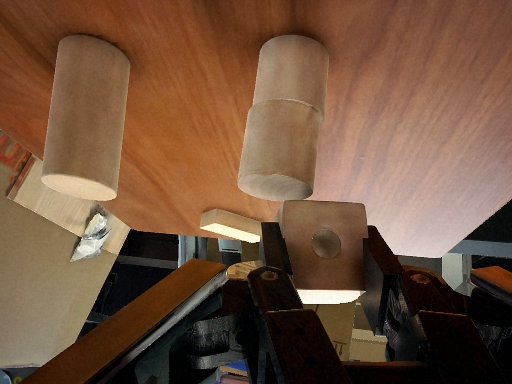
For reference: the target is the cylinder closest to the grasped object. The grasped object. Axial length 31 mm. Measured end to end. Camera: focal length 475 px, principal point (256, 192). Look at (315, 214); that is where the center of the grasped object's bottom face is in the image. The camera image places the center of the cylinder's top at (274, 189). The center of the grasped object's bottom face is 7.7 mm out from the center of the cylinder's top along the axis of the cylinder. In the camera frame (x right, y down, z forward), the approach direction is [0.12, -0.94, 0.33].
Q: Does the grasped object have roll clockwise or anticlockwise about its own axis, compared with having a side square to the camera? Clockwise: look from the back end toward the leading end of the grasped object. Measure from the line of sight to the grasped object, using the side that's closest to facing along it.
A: clockwise
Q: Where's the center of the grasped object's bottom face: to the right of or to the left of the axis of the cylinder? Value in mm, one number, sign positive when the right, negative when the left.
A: 15.7
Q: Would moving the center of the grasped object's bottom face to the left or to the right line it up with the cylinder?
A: left
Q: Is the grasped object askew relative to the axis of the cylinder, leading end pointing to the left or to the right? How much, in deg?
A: 6° left
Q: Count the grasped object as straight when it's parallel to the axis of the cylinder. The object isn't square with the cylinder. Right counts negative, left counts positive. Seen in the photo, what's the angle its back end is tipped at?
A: -6°
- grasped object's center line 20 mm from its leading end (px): (317, 267)
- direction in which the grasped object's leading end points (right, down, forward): [0.01, -0.93, 0.37]
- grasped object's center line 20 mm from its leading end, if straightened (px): (310, 267)
